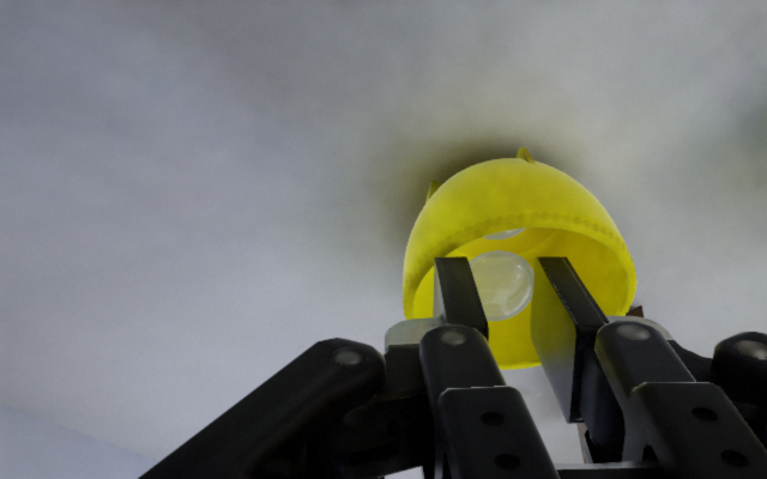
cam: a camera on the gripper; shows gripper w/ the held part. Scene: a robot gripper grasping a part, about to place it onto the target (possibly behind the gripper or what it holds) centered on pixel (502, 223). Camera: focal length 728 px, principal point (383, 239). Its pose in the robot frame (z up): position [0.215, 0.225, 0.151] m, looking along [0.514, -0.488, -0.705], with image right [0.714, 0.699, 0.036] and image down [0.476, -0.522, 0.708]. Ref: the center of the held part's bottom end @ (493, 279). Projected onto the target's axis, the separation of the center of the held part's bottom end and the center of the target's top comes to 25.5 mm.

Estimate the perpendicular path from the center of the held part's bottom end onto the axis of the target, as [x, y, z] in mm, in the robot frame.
[8.9, 0.4, 0.0]
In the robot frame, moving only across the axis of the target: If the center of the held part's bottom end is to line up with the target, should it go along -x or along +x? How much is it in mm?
+x, 8.9 mm
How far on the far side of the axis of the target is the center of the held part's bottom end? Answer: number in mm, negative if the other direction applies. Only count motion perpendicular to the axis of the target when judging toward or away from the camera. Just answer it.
-7.4
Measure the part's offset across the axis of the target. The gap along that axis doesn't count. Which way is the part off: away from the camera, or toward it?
toward
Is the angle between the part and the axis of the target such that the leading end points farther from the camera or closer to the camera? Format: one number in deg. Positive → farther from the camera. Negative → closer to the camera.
8
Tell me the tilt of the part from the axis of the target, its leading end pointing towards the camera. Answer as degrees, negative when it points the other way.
-8
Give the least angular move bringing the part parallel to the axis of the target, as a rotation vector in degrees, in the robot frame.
[5, 6, 0]
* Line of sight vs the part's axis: 42°
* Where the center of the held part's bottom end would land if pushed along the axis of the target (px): (479, 207)
